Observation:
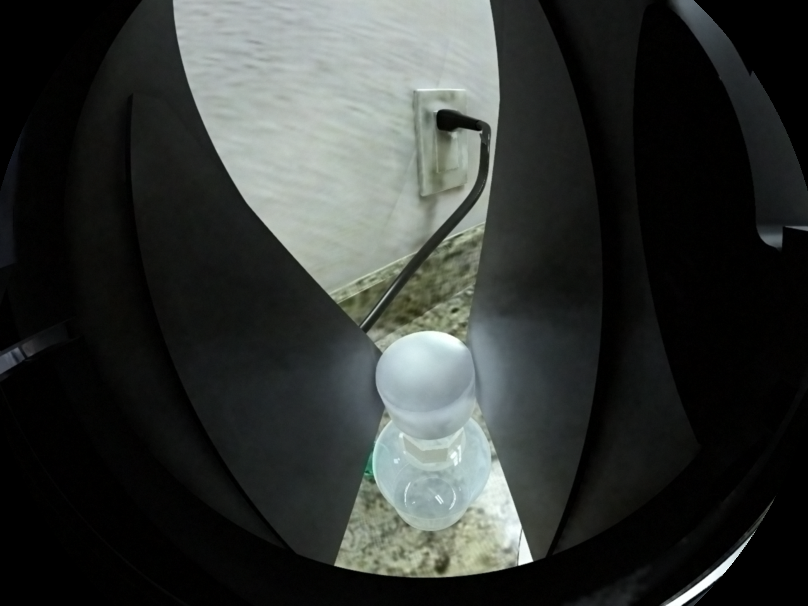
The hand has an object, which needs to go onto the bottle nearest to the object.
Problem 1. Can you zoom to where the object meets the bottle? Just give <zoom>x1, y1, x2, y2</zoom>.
<zoom>340, 350, 480, 490</zoom>
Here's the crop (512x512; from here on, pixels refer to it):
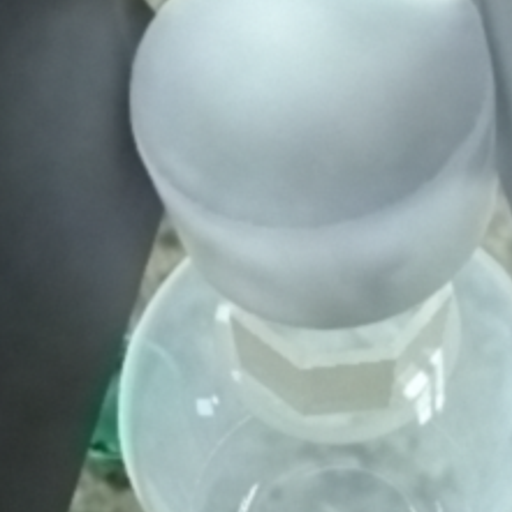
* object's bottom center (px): (334, 182)
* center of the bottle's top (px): (336, 263)
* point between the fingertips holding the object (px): (304, 48)
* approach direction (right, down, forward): [0.08, 0.75, 0.65]
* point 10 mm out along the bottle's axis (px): (336, 217)
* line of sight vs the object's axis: 30°
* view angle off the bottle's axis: 25°
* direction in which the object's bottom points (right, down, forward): [0.19, 0.74, 0.65]
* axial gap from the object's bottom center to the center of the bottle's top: 14.1 mm
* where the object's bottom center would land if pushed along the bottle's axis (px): (334, 250)

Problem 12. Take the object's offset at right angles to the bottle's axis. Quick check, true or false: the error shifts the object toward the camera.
False

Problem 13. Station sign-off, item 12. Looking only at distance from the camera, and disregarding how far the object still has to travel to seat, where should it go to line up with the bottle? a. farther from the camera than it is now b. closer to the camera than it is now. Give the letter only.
b

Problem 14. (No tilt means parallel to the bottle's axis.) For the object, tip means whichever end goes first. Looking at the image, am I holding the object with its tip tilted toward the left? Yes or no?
No

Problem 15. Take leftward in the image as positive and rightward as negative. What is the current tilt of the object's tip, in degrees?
-6°
